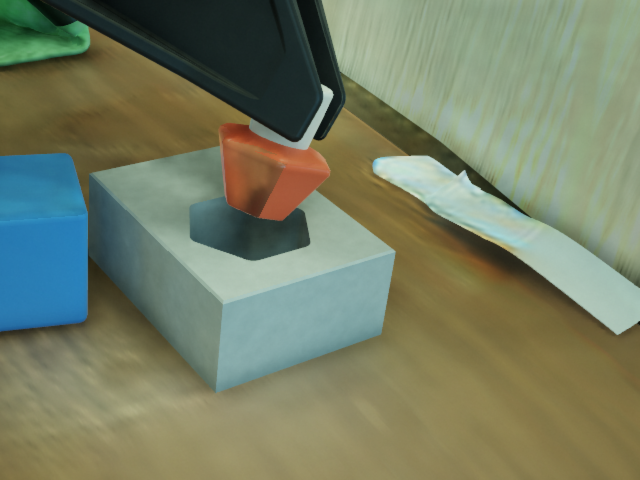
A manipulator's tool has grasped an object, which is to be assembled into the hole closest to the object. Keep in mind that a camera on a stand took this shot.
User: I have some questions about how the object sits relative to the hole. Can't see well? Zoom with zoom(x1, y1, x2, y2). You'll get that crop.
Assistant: zoom(160, 120, 370, 330)
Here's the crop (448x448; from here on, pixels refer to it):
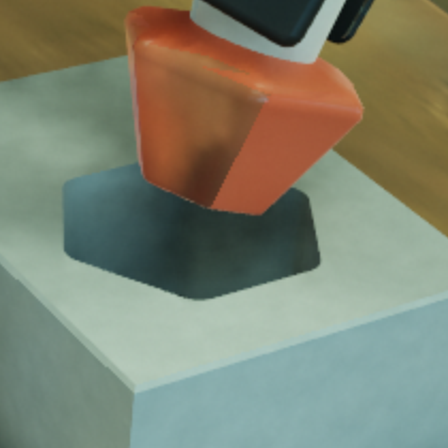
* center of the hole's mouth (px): (190, 223)
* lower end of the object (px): (199, 189)
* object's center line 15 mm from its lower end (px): (244, 62)
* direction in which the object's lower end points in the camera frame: [-0.34, 0.91, 0.24]
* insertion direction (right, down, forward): [-0.11, 0.85, 0.51]
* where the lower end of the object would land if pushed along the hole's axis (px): (195, 225)

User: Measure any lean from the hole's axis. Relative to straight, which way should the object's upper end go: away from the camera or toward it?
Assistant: Its upper end should go toward the camera.

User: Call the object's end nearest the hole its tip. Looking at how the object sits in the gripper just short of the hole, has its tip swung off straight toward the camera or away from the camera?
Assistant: Its tip has swung 16° toward the camera.
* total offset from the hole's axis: 0.7 mm
